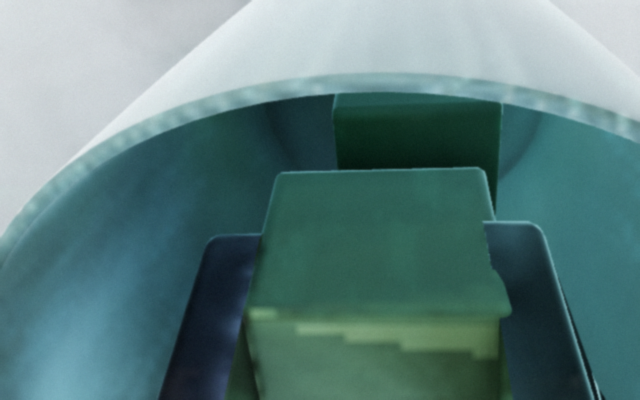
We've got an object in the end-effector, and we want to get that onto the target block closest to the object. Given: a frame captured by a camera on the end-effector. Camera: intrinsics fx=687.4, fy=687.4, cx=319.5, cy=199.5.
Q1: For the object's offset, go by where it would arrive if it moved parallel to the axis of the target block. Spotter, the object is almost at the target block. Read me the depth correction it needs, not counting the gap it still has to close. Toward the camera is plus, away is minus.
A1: -2.8 mm
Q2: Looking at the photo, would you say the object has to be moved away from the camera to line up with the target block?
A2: Yes
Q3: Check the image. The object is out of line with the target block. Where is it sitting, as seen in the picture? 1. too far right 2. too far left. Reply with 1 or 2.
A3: 2
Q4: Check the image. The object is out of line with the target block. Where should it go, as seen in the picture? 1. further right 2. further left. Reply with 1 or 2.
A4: 1
